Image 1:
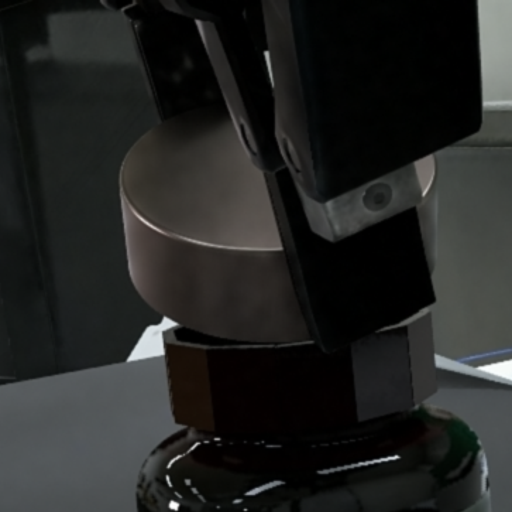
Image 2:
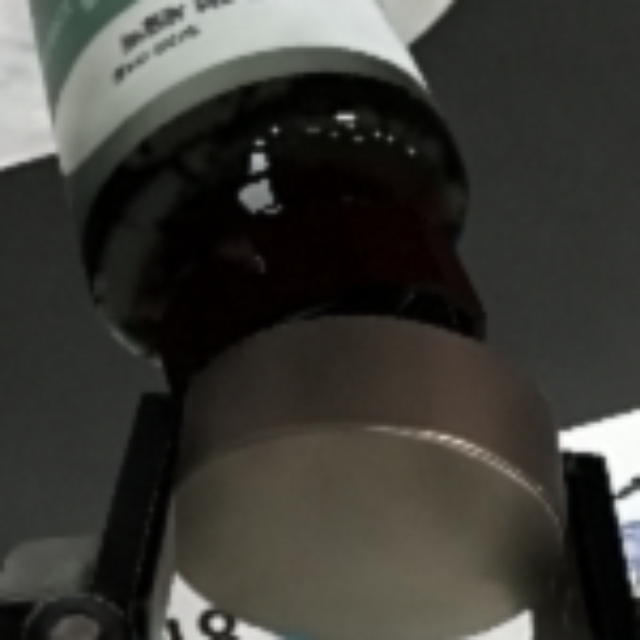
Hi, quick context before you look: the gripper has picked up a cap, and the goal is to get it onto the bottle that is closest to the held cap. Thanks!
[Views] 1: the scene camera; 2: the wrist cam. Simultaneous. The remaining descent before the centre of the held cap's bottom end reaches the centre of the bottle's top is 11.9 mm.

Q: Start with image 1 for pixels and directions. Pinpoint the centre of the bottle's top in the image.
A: (295, 320)
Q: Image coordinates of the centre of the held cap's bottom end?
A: (283, 255)
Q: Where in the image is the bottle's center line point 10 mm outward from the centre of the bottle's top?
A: (289, 265)
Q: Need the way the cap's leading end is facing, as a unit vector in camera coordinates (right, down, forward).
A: [0.02, 0.80, 0.60]
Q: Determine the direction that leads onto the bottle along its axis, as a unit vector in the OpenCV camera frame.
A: [0.09, 0.97, 0.21]
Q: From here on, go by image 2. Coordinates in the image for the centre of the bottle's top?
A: (337, 385)
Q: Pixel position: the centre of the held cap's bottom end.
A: (368, 449)
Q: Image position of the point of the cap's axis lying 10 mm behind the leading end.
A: (364, 507)
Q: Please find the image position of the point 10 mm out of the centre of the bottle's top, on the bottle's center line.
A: (359, 442)
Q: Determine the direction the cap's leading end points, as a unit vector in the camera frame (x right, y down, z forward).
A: [-0.01, -0.75, 0.66]
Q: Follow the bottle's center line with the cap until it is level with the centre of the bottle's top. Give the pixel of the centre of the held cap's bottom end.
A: (341, 381)
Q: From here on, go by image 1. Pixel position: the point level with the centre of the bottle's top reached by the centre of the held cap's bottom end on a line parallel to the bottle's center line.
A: (289, 321)
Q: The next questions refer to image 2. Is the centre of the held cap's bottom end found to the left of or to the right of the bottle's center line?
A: right
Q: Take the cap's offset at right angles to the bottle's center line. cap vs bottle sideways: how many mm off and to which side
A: 0.7 mm, right
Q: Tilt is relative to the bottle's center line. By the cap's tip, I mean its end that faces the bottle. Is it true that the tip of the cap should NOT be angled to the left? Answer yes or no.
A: no
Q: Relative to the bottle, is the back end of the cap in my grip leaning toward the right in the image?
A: No
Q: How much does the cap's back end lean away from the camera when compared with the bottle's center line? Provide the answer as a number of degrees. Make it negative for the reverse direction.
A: -15.2
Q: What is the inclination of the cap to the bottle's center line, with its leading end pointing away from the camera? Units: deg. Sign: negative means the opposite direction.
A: 15.2
